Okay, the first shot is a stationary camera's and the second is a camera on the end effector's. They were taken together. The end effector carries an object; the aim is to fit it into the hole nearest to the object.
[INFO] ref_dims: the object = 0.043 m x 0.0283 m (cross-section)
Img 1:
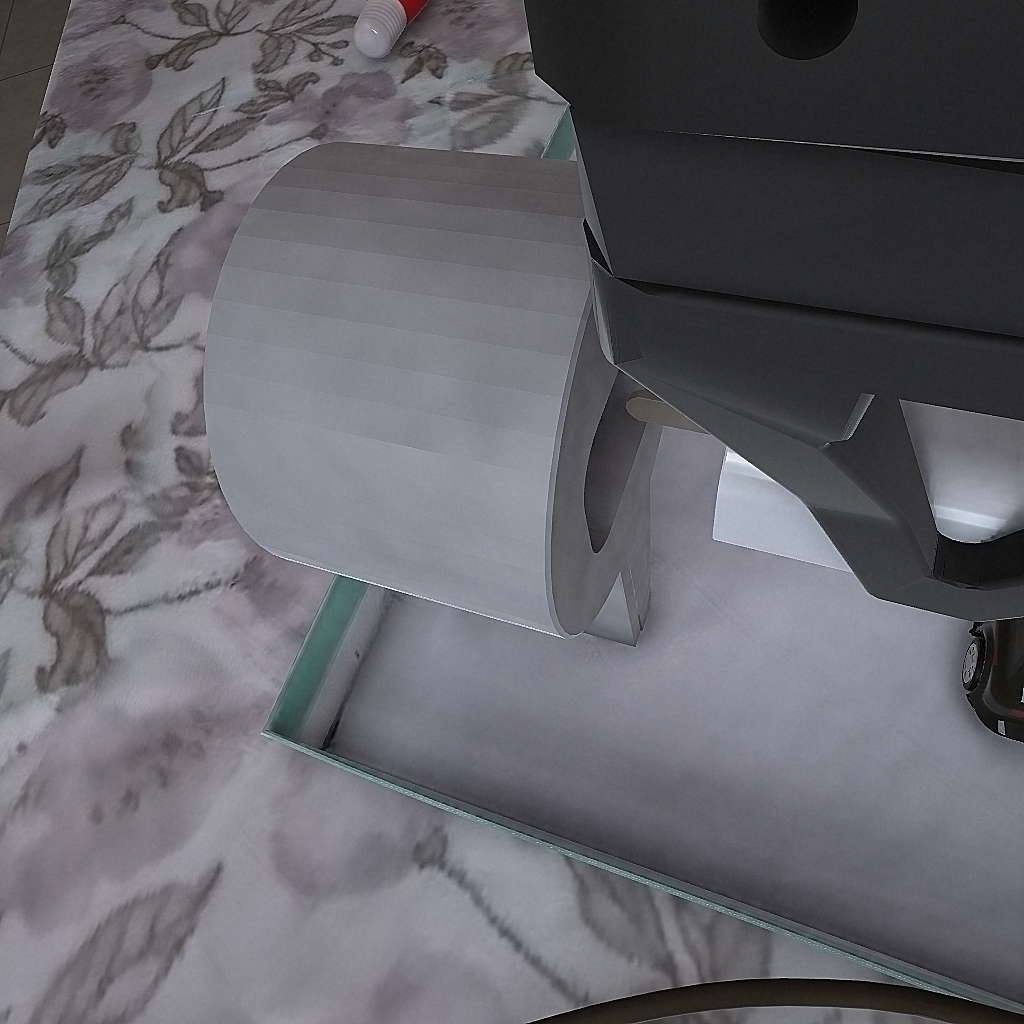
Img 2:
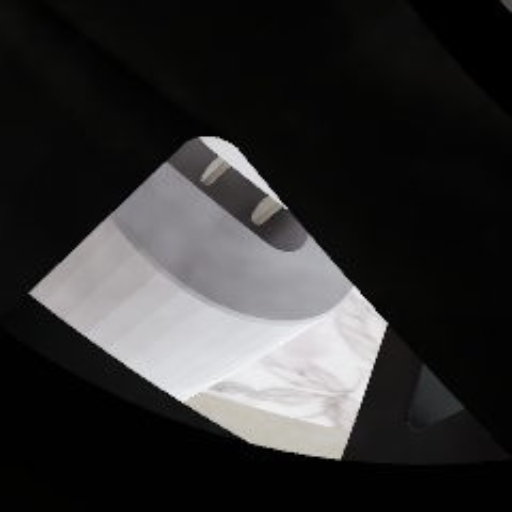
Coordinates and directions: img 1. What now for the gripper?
Roll the object 2° clockwise, as seen from its tail end. Shift the object 7.7 mm toward the bottom of the picture and 13.7 mm to the far side. Then slide it straight in.
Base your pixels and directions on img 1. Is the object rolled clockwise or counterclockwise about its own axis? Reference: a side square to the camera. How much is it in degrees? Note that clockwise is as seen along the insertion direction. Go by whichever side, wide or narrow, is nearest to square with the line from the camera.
36° clockwise
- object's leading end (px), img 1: [637, 369]
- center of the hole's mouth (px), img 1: [628, 416]
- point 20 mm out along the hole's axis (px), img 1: [747, 438]
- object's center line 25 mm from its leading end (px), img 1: [808, 399]
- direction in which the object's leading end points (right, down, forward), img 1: [-0.93, -0.23, 0.30]
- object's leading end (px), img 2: [229, 199]
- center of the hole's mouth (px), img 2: [234, 159]
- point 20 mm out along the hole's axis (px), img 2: [293, 103]
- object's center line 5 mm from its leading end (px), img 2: [244, 185]
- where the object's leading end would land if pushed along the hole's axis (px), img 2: [220, 207]
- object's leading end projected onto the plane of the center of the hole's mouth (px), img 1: [619, 366]
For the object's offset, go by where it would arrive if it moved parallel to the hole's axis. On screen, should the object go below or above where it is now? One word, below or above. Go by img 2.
above
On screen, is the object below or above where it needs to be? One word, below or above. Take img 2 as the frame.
below
